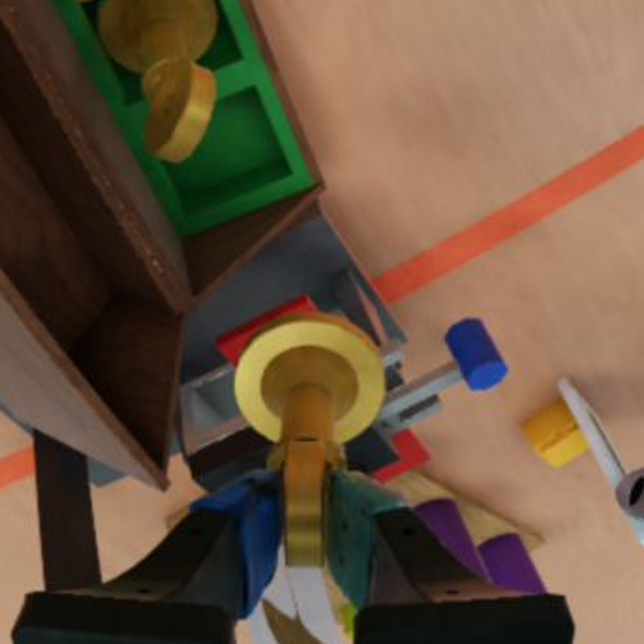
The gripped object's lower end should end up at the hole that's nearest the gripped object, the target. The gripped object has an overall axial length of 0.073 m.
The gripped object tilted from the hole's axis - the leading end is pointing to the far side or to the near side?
far side
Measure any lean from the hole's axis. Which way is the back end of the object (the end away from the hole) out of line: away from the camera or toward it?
Toward it
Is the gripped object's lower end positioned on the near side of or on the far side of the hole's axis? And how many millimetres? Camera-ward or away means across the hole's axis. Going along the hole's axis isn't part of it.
far side, 2 mm
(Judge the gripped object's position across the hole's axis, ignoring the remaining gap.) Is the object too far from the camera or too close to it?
Too far from the camera, by 2 mm.
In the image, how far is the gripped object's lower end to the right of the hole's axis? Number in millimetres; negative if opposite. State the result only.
6
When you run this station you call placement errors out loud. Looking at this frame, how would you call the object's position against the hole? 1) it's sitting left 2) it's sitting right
2
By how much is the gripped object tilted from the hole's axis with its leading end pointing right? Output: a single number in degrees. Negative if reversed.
10
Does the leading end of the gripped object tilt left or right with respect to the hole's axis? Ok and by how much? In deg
right, 10°
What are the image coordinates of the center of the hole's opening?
(218, 154)
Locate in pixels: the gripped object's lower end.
(309, 377)
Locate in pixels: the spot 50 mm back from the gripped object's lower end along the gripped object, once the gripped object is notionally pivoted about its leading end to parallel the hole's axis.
(363, 529)
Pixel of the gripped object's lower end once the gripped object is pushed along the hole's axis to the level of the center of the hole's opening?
(235, 152)
